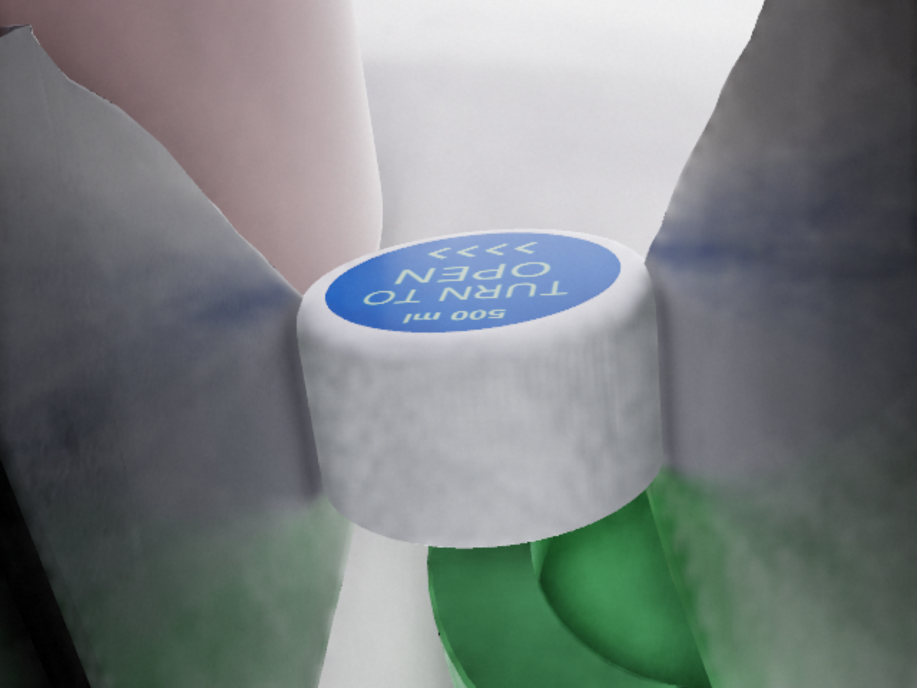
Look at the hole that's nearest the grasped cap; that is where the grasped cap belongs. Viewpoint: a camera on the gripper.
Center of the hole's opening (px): [690, 537]
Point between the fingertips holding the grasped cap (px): [479, 304]
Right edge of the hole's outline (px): [857, 531]
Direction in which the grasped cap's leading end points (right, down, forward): [0.11, 0.92, 0.38]
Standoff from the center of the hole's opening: 17 mm
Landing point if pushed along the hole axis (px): [510, 562]
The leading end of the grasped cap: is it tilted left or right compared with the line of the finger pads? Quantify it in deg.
0.0°
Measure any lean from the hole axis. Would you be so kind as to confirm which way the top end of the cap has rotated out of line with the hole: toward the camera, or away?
Away
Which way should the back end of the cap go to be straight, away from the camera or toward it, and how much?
Toward the camera, 21.8 degrees.
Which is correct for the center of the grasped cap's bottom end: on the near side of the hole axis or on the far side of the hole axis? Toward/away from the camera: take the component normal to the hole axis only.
Near side
